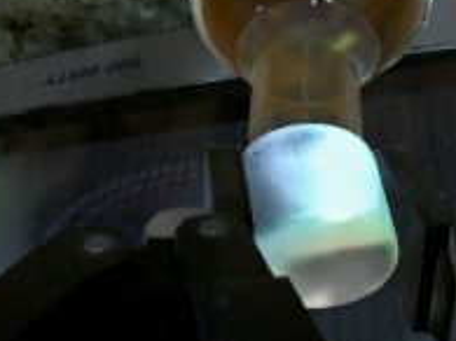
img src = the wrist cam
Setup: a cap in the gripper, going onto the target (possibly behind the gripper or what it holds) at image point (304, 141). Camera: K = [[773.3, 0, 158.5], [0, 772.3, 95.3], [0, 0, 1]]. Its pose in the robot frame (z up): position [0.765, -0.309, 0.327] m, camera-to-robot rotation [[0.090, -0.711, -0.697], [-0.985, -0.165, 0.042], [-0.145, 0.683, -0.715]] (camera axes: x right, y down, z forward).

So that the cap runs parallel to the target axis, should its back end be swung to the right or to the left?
left

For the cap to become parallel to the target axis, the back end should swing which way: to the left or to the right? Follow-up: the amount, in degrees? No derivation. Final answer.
7 degrees left

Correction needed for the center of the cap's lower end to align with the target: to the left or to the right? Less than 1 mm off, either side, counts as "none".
none

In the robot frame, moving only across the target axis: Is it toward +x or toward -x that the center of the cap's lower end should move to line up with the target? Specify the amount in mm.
0.0 mm

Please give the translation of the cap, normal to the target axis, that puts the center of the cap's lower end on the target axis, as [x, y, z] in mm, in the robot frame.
[0.0, 0.1, 0.0]

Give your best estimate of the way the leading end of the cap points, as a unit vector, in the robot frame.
[-0.05, 0.11, -0.99]

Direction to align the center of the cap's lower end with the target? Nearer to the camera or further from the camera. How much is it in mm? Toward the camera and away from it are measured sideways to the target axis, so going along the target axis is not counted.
0.0 mm

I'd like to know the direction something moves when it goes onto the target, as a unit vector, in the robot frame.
[0.00, 0.00, -1.00]

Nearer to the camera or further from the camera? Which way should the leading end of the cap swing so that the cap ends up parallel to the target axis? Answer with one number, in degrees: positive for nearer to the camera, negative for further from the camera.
1

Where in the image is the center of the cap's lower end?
(304, 174)

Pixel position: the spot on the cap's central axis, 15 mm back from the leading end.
(312, 229)

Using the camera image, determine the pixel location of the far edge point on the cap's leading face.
(303, 220)

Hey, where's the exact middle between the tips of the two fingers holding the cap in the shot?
(301, 186)

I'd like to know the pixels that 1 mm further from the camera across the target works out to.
3.1

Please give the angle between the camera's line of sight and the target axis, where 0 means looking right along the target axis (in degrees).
46

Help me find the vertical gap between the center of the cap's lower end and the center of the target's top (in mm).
9.6

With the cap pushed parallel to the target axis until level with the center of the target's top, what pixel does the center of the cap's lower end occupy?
(304, 142)

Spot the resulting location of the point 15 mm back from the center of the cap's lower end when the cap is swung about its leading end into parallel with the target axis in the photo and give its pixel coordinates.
(303, 230)
